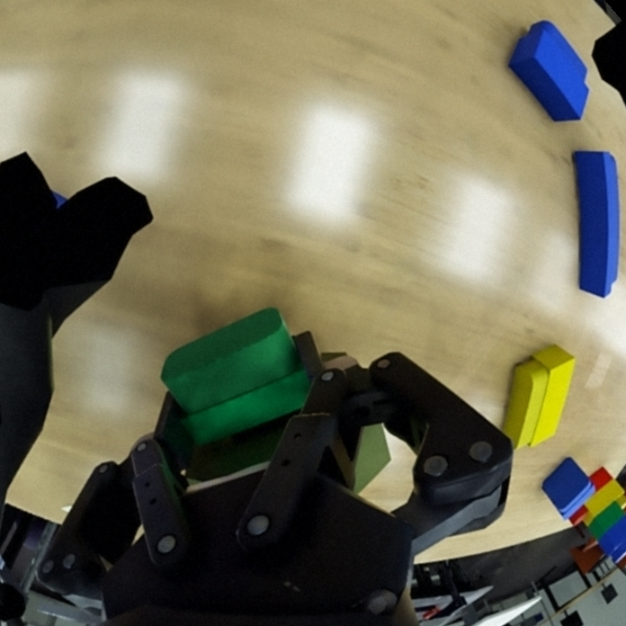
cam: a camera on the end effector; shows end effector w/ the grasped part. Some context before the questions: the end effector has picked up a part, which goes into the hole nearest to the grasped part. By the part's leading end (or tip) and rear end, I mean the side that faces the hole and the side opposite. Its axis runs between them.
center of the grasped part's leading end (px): [255, 404]

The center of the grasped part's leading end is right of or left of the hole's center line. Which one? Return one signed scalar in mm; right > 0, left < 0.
-6
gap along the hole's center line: 9 mm
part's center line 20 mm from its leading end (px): [237, 374]
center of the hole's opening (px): [271, 411]

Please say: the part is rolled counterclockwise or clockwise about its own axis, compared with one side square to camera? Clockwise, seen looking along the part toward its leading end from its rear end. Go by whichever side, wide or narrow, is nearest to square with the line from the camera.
clockwise
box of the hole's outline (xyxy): [213, 371, 339, 452]
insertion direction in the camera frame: [0.43, 0.84, 0.34]
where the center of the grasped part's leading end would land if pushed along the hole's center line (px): [262, 416]

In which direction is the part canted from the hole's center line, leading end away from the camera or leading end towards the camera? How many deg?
3.9 degrees away

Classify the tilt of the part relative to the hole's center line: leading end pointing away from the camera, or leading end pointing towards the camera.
away

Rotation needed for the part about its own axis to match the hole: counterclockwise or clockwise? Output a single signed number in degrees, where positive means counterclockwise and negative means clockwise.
-0.6
